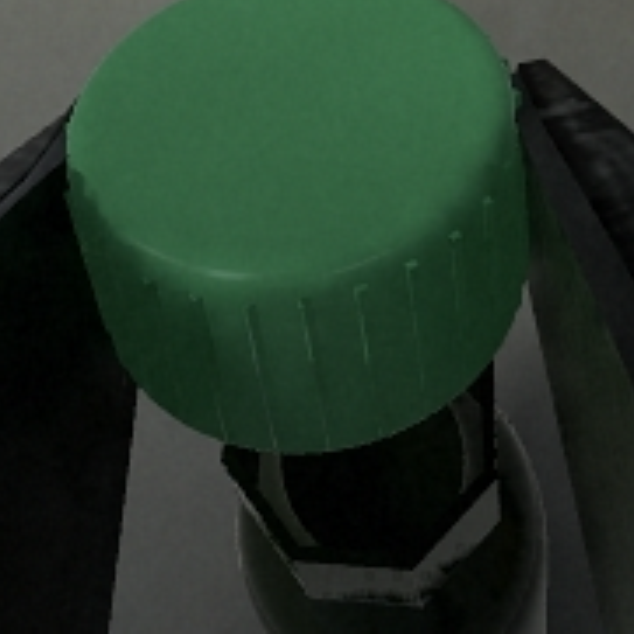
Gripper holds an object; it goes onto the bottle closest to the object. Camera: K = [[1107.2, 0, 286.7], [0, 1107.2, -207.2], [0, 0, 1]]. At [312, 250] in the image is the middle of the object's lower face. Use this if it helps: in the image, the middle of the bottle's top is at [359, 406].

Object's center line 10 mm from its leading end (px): [297, 164]
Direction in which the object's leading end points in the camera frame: [0.13, 0.89, 0.44]
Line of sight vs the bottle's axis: 19.4°
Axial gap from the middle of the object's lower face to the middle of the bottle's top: 0.0369 m
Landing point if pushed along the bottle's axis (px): [355, 406]
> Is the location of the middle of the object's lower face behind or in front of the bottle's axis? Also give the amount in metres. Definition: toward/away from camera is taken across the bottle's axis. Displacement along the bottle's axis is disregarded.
0.0002 m behind
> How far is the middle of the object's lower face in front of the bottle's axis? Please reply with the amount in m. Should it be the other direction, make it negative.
-0.0002
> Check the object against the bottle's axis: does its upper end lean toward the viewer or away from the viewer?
Away
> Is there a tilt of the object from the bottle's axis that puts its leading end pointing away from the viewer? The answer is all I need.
No
